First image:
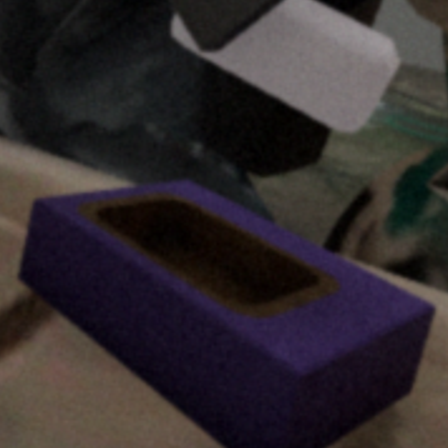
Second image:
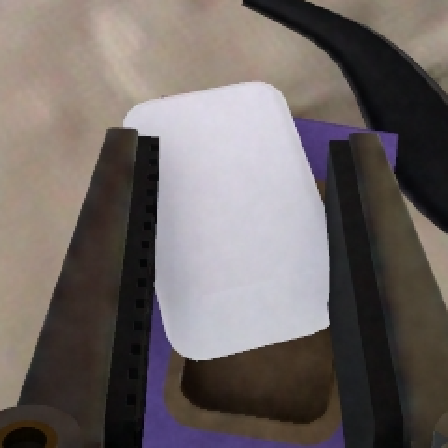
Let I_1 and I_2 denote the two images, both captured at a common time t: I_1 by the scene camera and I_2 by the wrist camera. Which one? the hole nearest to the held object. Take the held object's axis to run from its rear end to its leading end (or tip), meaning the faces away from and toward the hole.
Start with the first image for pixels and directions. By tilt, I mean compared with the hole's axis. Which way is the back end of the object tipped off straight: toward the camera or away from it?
The back end is tipped toward the camera.

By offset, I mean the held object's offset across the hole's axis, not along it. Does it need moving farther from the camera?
No.

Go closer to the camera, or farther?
Closer.

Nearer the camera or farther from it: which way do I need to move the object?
Nearer the camera.

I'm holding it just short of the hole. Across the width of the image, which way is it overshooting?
To the right.

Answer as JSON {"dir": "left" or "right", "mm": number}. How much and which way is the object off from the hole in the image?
{"dir": "right", "mm": 4.5}

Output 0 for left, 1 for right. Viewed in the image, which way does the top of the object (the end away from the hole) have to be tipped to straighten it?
0

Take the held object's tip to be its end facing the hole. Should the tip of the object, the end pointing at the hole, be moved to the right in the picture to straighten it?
Yes

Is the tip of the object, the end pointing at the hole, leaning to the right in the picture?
No
